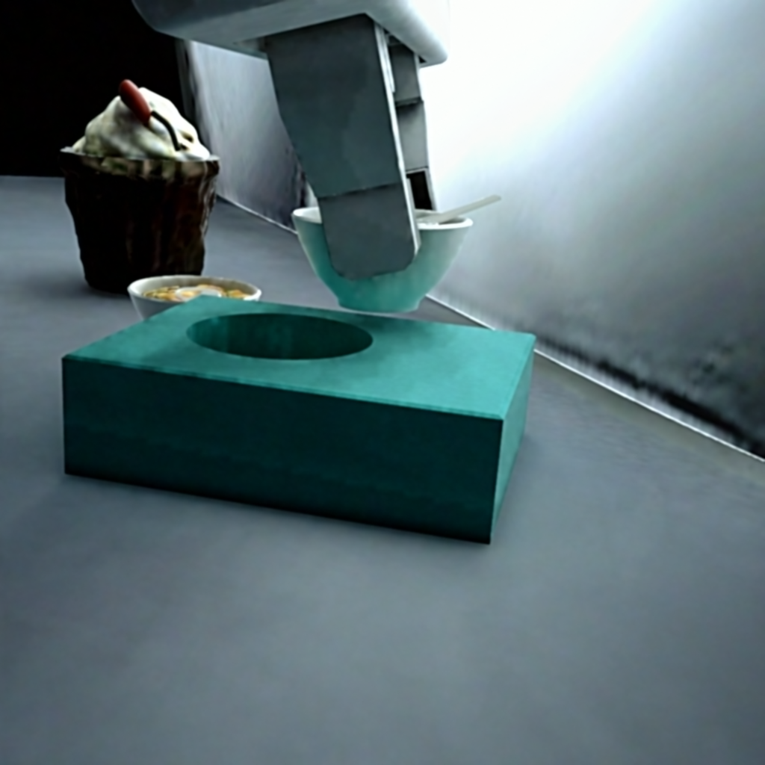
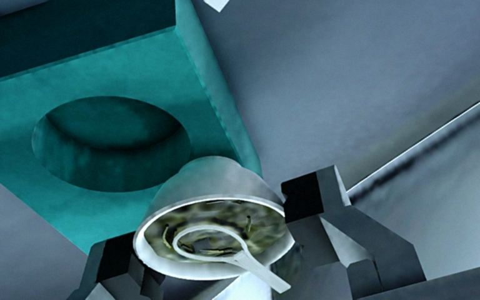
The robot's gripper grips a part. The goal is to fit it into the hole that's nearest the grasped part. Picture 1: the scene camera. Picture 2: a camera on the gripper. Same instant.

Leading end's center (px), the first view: (378,305)
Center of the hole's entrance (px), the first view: (280,334)
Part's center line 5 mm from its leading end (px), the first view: (378,285)
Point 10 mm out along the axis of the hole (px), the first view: (282,291)
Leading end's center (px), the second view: (210,177)
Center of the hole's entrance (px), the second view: (113,149)
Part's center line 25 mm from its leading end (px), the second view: (217,254)
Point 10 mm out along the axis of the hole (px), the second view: (111,179)
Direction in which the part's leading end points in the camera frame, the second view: [-0.11, -0.76, 0.64]
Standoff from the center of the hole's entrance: 4.5 mm
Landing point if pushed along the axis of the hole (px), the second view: (209,164)
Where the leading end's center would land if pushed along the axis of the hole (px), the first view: (376,323)

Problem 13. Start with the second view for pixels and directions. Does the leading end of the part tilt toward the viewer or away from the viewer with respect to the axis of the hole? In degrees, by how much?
Away, 2 degrees

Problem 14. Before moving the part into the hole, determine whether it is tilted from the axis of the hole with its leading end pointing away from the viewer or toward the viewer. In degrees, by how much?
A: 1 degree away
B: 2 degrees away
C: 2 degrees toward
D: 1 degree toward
B

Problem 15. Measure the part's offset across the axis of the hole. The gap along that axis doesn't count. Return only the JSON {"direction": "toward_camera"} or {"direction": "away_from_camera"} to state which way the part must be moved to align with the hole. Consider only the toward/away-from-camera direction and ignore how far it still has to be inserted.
{"direction": "toward_camera"}

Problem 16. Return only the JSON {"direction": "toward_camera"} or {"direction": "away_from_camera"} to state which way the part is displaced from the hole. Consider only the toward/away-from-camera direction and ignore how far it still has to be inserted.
{"direction": "away_from_camera"}

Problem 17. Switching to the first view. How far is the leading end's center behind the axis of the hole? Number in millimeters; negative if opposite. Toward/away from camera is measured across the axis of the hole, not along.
16.7

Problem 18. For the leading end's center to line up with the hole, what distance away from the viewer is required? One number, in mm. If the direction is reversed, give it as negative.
-16.7
